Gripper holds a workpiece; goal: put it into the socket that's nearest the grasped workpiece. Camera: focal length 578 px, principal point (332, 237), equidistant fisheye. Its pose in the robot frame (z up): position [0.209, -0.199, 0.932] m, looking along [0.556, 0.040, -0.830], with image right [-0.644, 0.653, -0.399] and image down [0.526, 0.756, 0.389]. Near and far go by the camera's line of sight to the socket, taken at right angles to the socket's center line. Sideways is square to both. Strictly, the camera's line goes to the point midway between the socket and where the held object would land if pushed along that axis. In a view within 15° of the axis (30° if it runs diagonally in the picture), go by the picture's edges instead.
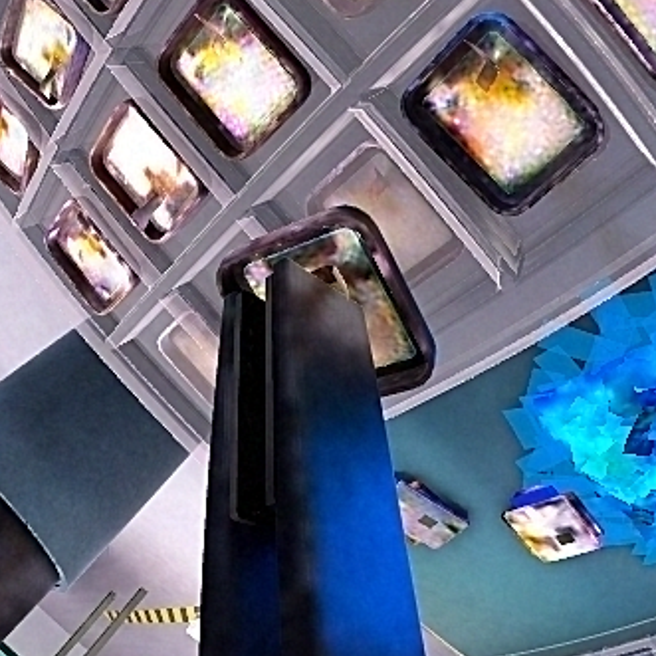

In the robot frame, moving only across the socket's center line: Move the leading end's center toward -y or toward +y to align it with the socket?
-y

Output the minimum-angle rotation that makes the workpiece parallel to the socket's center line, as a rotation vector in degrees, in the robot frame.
[7, 6, 0]

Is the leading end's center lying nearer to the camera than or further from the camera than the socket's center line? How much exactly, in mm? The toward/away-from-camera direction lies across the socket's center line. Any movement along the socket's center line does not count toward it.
4 mm nearer

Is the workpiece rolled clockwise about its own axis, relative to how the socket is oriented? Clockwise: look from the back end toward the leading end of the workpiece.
yes

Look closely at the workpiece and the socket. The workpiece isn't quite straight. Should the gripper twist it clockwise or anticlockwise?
anticlockwise

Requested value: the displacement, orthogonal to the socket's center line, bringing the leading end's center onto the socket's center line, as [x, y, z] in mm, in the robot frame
[4.5, -2.3, 0.0]

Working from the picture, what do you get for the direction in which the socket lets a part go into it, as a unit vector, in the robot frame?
[0.00, 0.00, -1.00]

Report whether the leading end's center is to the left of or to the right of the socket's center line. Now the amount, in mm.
3 mm right

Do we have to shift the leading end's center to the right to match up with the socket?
no
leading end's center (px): (332, 306)
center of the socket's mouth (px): (365, 248)
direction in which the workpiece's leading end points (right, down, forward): [0.24, -0.42, 0.87]
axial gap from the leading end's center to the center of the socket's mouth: 35 mm
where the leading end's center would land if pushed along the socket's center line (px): (381, 246)
